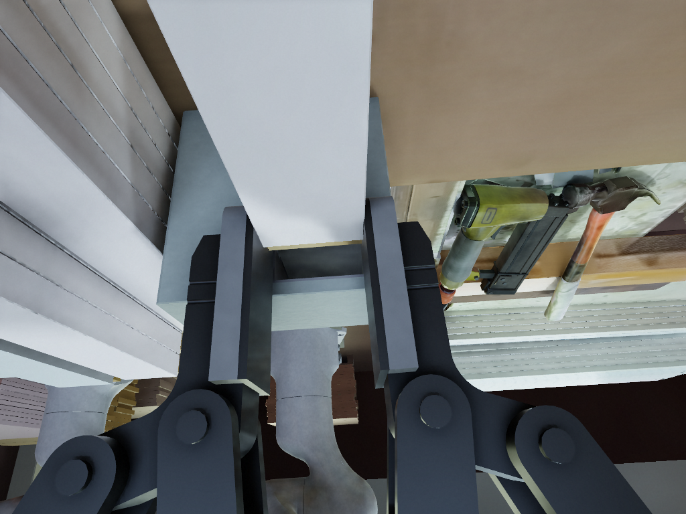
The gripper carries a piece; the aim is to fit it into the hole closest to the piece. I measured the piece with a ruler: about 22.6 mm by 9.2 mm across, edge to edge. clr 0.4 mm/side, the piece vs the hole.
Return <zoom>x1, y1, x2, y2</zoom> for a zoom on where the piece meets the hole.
<zoom>190, 0, 530, 340</zoom>
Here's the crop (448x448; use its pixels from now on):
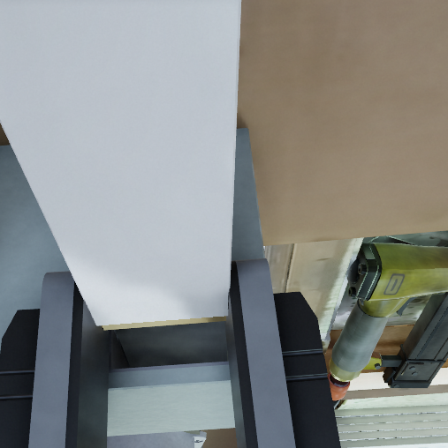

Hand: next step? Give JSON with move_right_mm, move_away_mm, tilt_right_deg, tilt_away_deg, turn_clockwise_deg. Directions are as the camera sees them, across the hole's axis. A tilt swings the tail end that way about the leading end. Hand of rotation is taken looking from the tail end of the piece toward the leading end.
{"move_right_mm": 0.1, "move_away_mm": -1.7, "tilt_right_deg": 0, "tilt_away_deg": 2, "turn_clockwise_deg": 1}

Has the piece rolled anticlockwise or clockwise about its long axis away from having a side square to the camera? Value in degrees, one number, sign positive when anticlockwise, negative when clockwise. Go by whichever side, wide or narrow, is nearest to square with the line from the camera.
-7

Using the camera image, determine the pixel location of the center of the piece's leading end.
(164, 314)

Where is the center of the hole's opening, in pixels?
(170, 341)

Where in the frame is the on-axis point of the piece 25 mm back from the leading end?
(149, 236)

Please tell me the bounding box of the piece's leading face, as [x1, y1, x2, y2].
[102, 298, 227, 331]

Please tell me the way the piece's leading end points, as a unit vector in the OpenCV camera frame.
[0.03, 0.40, 0.91]

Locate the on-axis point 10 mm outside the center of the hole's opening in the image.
(166, 317)

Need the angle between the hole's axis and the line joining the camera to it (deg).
26

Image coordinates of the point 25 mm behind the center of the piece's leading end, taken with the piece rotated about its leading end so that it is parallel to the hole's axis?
(147, 232)

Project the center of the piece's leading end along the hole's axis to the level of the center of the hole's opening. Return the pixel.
(168, 334)
